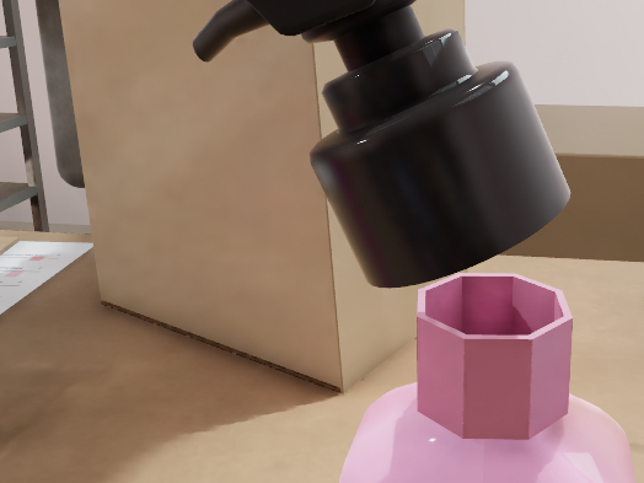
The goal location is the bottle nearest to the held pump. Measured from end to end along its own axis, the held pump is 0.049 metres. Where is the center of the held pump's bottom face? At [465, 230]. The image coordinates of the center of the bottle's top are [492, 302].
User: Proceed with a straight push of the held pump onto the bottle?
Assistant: No. Tilt the held pump's top 24° right and 2° towards the camera, pivoting on its lower end. Shift the held pump 4.7 mm right and 15.5 mm away from the camera. Then push it straight on.
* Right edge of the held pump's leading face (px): [569, 189]
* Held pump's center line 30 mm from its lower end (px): [387, 58]
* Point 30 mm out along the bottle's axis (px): [495, 145]
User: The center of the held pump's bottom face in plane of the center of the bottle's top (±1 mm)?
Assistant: No
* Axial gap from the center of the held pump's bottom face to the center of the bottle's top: 19.8 mm
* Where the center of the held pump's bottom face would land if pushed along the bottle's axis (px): [464, 343]
